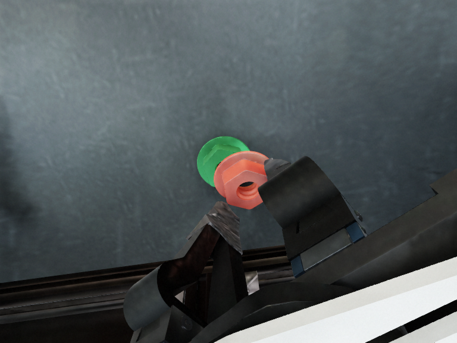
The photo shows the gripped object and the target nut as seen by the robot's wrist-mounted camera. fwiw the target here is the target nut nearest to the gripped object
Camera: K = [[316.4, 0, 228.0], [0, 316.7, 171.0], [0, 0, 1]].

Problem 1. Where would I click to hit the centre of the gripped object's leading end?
(244, 176)

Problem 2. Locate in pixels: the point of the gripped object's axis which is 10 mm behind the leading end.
(247, 187)

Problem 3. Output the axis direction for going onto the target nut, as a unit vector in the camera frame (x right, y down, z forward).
[-0.04, -0.37, 0.93]

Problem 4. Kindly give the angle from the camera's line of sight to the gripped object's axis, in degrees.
37.6 degrees

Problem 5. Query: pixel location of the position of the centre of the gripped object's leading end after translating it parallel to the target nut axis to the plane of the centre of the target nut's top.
(242, 169)

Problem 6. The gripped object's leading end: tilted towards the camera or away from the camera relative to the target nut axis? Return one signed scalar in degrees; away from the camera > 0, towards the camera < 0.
-14.0
